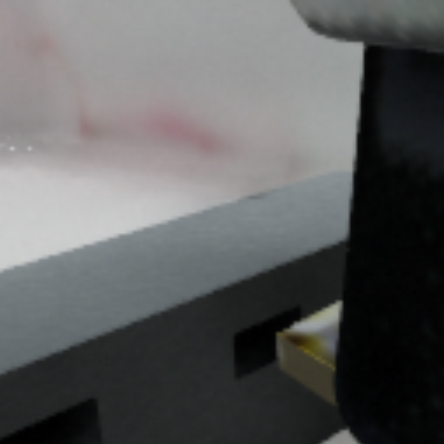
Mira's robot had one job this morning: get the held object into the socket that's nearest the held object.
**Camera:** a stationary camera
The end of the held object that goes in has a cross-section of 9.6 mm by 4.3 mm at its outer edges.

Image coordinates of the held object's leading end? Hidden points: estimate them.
[310, 331]
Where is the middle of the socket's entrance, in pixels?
[269, 341]
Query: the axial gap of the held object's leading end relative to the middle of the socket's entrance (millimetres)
4.5 mm
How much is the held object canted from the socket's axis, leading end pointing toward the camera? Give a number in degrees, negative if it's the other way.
-6
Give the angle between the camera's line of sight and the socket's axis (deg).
51°
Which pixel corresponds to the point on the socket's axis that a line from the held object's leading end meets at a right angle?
[300, 353]
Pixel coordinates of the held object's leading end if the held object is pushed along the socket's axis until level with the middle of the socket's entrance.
[278, 320]
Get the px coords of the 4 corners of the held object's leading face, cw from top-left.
[272, 331], [343, 297], [345, 331], [276, 366]
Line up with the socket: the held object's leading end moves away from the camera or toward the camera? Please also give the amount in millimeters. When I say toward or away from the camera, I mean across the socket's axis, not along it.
Toward, 0.3 mm
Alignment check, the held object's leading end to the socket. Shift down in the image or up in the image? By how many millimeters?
Down, 2.5 mm
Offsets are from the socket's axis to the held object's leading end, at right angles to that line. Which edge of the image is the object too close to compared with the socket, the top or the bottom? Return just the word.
top
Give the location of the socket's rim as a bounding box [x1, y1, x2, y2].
[232, 304, 302, 380]
